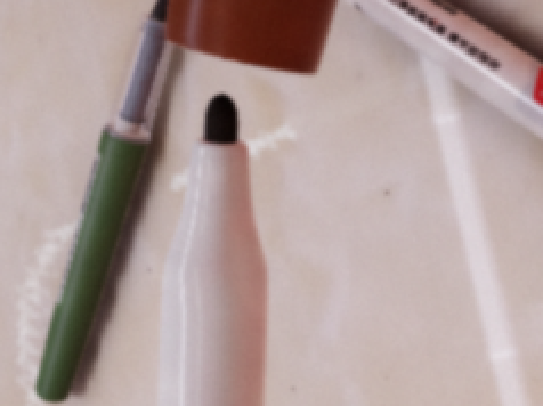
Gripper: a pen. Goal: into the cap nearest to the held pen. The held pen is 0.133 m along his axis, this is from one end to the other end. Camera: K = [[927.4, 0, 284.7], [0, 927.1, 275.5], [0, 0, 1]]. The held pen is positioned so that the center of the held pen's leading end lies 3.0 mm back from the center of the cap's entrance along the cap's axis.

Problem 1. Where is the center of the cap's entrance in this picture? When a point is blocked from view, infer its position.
[240, 57]
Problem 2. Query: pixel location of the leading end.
[222, 93]
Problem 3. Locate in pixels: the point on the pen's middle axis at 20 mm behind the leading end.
[213, 353]
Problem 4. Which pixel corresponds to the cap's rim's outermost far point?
[241, 52]
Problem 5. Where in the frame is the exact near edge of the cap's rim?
[240, 62]
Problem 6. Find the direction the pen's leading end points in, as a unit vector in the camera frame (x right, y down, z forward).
[0.05, -0.95, -0.30]
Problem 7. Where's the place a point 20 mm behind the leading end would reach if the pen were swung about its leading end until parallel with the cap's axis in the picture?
[170, 348]
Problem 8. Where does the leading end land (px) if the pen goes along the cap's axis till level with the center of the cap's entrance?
[230, 52]
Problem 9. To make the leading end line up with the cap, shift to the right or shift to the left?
Right
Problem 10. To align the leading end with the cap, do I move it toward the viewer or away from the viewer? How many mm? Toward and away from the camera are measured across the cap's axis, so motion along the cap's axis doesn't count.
Unclear from this view: probably between 11 mm toward and 1 mm toward. A closer look or another angle would help.
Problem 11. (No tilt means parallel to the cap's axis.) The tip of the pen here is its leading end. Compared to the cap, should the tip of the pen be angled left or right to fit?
Right.
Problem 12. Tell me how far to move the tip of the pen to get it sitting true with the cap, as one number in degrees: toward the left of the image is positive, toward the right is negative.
-10°
